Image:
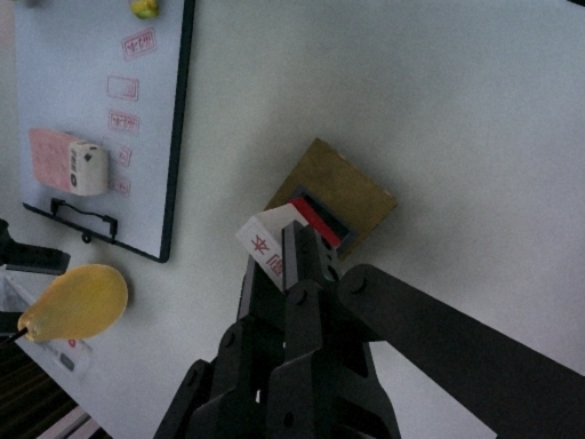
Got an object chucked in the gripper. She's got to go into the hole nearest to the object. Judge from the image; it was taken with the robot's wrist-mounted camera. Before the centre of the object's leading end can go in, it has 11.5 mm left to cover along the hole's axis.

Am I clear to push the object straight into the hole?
Not yet. Roll the object 8 degrees counterclockwise, as seen from its tail end. Then slide it straight in.
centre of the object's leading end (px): (311, 228)
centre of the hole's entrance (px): (316, 224)
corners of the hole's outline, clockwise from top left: (303, 190), (351, 232), (329, 257), (283, 216)
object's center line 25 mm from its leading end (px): (298, 236)
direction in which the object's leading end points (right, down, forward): [0.34, -0.14, 0.93]
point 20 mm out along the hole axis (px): (308, 230)
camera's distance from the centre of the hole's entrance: 17.8 cm
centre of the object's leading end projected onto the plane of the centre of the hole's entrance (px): (315, 224)
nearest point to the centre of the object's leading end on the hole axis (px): (311, 227)
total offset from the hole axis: 0.04 cm
